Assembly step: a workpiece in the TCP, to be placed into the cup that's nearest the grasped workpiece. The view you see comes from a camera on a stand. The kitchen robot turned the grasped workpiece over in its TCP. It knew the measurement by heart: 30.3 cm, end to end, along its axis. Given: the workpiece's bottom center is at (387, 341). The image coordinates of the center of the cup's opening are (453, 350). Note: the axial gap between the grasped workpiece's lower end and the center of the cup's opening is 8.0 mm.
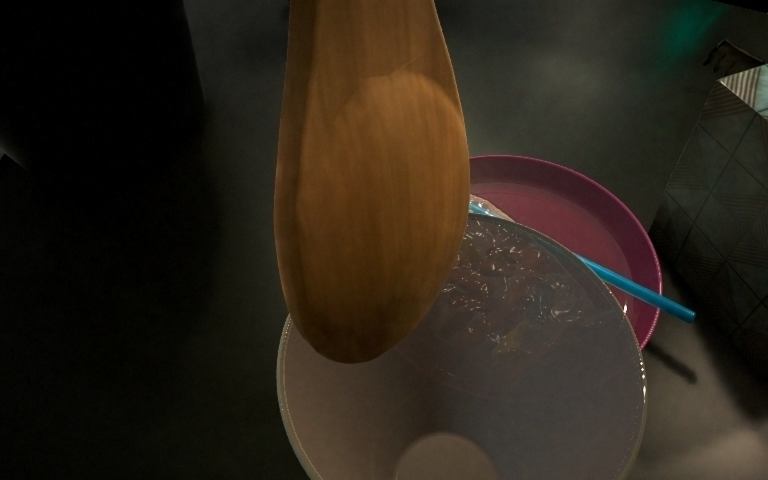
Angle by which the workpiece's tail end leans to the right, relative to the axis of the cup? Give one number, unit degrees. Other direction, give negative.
-1

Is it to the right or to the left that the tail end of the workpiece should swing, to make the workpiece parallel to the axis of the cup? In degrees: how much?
Right, 1 degree

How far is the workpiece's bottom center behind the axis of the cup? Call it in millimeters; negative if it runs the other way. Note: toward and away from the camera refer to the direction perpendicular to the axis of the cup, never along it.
-0.1

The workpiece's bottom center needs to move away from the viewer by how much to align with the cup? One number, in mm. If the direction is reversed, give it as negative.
0.1

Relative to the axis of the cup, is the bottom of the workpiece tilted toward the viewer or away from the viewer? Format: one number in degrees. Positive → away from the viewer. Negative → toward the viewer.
-12

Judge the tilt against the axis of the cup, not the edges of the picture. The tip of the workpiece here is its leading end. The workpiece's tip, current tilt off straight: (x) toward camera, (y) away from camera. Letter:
x

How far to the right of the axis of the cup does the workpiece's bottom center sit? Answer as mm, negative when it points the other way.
-17.3

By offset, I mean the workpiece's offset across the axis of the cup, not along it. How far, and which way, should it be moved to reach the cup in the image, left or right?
17.3 mm right

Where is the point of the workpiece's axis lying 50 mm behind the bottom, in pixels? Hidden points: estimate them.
(366, 185)

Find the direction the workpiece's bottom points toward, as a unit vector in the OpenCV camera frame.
[0.09, 0.75, 0.66]

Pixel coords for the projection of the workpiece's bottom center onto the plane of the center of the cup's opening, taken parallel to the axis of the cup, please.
(390, 354)

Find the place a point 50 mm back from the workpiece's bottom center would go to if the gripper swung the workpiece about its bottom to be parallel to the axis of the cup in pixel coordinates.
(367, 223)

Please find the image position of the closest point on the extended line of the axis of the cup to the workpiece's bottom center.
(454, 337)
